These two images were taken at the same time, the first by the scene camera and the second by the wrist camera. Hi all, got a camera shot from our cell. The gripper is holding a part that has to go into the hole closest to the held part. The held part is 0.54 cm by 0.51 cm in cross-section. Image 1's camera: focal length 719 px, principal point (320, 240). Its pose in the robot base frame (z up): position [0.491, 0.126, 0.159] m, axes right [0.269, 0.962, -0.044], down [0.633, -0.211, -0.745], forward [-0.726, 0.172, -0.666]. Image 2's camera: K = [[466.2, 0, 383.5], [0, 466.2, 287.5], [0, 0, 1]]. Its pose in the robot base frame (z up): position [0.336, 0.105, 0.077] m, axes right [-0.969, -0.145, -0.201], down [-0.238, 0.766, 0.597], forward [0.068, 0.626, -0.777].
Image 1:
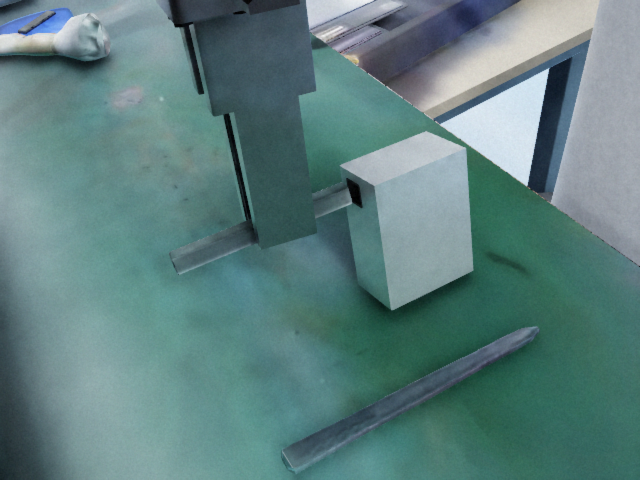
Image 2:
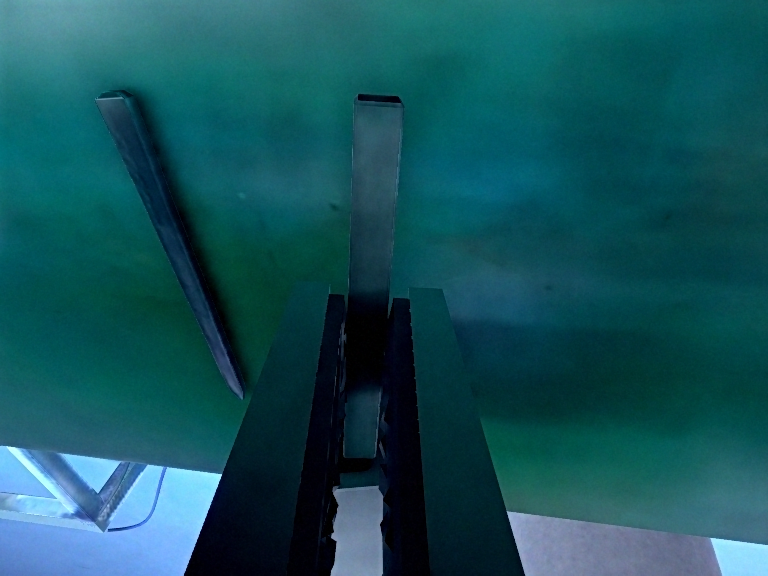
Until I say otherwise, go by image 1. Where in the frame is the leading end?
(347, 192)

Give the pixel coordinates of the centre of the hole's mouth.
(354, 193)

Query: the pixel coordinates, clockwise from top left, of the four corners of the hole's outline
(347, 180), (358, 186), (361, 206), (350, 199)

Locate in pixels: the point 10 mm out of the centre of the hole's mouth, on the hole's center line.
(323, 205)

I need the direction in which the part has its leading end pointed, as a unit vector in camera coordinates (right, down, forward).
[0.91, -0.38, 0.16]

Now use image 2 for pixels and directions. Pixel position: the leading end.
(359, 445)

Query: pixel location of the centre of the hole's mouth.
(349, 451)

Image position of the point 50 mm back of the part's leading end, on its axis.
(377, 117)

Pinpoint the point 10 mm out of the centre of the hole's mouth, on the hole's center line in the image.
(338, 410)

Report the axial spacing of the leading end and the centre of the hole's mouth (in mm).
1.1 mm

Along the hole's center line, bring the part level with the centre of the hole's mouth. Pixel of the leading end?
(360, 449)

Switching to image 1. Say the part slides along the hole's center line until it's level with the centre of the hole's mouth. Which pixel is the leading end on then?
(350, 191)

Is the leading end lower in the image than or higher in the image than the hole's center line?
higher

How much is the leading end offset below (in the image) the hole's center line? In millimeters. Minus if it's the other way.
-0.9

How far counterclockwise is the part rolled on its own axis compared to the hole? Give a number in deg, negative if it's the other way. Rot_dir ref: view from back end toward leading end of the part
2

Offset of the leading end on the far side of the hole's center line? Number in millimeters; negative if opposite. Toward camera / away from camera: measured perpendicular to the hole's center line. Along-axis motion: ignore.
1.7

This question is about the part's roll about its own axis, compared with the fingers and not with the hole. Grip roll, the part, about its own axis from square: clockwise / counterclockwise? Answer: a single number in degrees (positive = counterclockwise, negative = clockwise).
2

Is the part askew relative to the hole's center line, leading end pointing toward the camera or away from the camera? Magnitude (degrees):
toward, 12°

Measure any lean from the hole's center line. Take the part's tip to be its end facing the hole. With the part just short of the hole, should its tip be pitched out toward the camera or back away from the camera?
Back away from the camera

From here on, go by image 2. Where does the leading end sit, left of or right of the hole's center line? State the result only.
right

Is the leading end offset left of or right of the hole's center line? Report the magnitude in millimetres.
right, 1.8 mm
